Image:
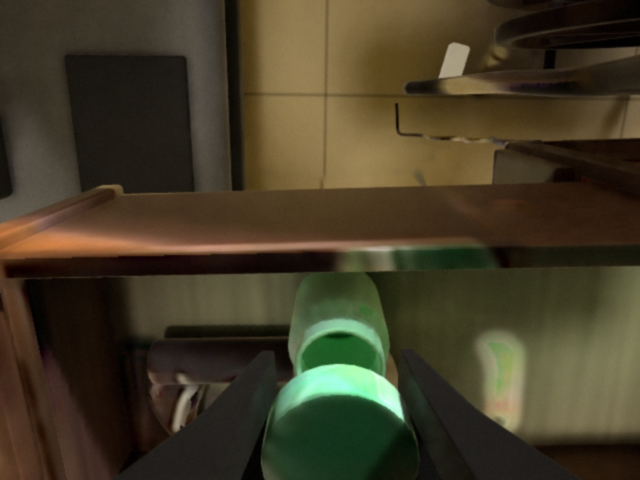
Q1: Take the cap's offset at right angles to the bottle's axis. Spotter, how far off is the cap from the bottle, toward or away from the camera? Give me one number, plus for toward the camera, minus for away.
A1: +5.1 mm
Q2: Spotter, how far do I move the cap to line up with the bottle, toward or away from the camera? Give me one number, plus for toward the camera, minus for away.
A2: -5.1 mm
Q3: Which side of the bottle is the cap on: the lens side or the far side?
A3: the lens side
